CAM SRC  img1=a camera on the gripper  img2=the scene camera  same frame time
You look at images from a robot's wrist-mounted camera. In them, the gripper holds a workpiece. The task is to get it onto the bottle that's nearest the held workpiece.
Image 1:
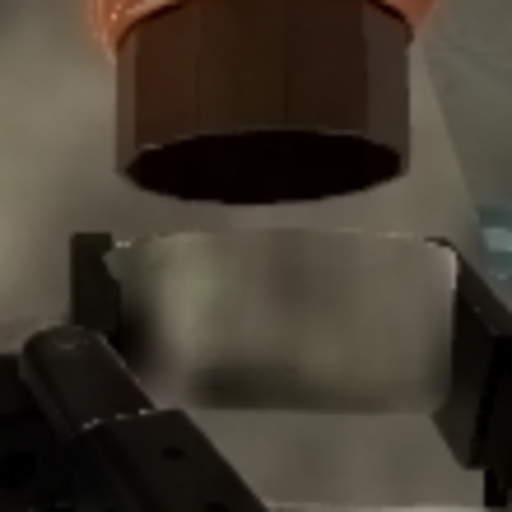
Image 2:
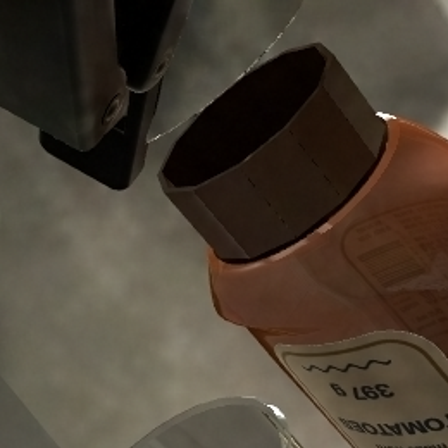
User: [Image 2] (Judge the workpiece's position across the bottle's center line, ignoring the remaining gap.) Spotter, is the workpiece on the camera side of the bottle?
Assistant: Yes

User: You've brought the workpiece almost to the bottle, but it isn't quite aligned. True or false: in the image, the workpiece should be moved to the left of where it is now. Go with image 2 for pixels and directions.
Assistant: True
